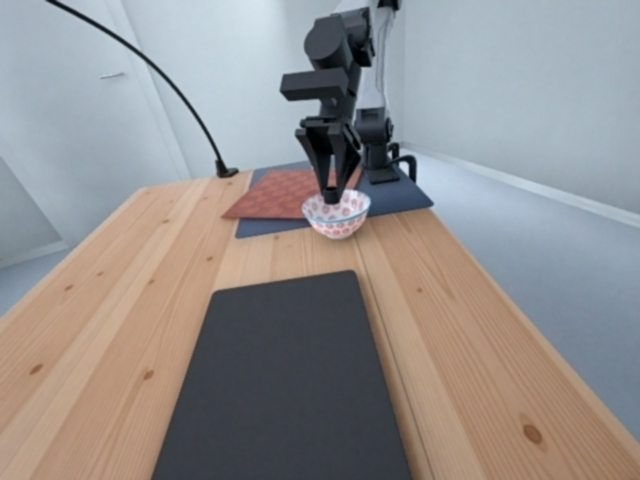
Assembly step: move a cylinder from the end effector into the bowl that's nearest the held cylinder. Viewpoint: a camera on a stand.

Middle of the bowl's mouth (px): (336, 203)
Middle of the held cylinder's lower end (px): (332, 202)
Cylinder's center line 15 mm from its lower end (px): (331, 194)
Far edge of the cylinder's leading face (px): (331, 199)
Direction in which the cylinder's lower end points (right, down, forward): [0.08, 0.88, 0.46]
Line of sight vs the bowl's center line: 63 degrees
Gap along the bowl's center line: 2.1 mm
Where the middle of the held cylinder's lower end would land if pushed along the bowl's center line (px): (332, 203)
